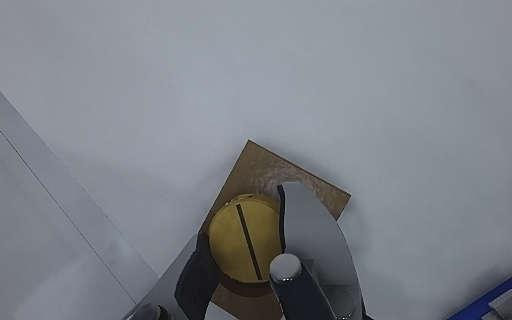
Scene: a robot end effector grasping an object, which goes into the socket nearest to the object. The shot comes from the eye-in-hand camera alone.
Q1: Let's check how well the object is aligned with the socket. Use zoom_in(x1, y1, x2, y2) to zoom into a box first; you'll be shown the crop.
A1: zoom_in(120, 40, 400, 320)
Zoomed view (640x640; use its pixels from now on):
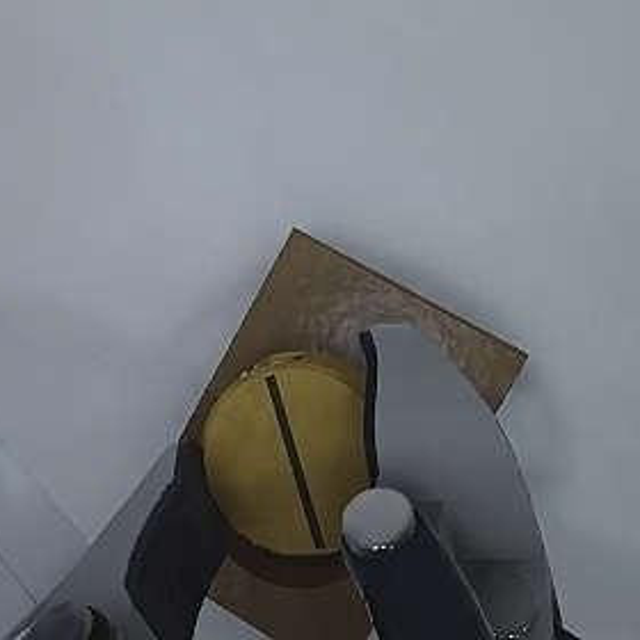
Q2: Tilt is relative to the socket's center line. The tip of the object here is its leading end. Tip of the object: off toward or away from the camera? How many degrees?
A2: Toward, 2.9°
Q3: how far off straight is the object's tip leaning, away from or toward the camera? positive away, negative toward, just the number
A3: -2.9°
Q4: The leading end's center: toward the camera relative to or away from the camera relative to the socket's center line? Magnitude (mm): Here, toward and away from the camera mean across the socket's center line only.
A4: toward, 17.7 mm
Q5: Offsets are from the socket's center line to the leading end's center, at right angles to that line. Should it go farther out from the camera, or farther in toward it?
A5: Farther out from the camera, 17.7 mm.
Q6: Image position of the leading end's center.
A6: [305, 434]
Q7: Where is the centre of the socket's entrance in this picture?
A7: [295, 495]
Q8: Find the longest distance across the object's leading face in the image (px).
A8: 175 px
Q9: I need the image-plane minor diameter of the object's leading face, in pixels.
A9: 167 px
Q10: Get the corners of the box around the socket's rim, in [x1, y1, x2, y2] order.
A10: [205, 402, 389, 588]
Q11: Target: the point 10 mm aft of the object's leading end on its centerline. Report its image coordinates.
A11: [299, 451]
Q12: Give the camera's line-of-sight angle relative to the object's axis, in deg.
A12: 20.6°
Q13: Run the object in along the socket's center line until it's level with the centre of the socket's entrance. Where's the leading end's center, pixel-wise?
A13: [309, 424]
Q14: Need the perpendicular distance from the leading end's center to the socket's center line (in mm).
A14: 17.9 mm
